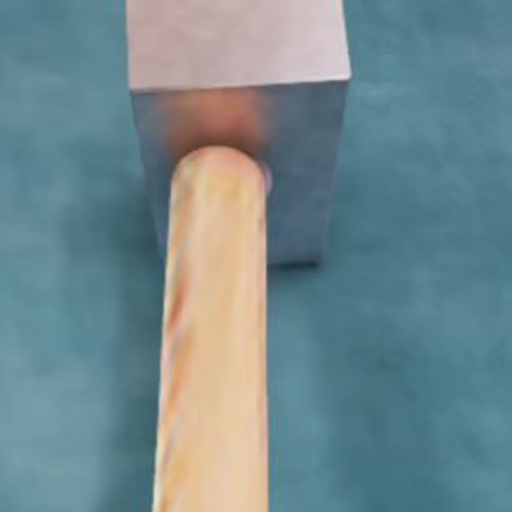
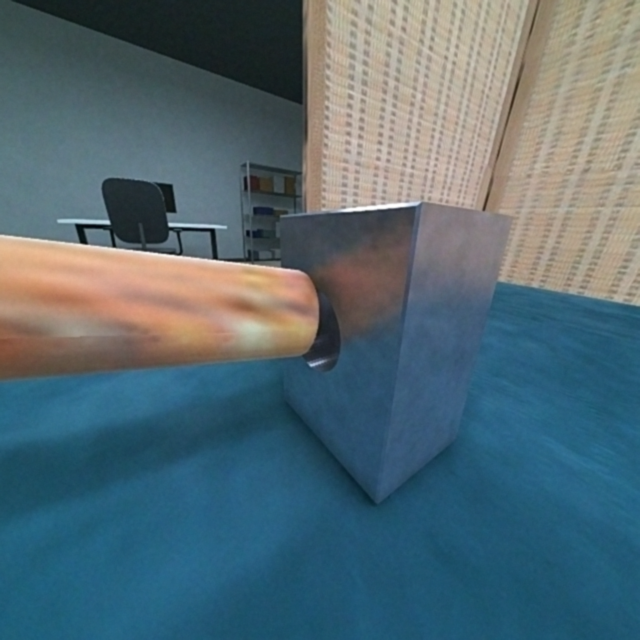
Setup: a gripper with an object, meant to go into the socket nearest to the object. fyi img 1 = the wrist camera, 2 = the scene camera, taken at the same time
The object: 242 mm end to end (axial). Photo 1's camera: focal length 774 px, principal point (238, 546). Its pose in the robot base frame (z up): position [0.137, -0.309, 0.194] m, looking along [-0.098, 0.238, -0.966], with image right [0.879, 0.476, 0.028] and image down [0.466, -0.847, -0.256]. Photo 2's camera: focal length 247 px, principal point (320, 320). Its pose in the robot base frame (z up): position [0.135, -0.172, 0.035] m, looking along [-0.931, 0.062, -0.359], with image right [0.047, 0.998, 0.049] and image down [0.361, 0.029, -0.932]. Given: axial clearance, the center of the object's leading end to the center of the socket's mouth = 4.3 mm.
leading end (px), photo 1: (218, 183)
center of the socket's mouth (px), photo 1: (223, 185)
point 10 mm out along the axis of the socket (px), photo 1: (225, 214)
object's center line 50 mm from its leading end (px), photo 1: (215, 326)
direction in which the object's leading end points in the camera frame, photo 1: [0.00, -0.92, 0.40]
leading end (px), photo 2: (298, 314)
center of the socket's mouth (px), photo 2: (312, 330)
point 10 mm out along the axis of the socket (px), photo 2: (284, 336)
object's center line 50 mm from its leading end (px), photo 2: (74, 310)
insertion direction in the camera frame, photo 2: [0.82, -0.17, 0.55]
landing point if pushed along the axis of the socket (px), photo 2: (310, 311)
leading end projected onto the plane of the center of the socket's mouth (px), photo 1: (217, 171)
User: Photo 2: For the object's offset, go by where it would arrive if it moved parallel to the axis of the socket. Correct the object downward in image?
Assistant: Yes
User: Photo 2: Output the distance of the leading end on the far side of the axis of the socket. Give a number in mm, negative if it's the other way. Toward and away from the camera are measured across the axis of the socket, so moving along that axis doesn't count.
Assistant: -1
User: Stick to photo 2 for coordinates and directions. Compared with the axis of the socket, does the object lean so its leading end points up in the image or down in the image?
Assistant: down
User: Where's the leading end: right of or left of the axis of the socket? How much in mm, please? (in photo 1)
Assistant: left, 2 mm
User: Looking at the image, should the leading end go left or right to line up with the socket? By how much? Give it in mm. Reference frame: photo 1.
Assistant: right, 2 mm
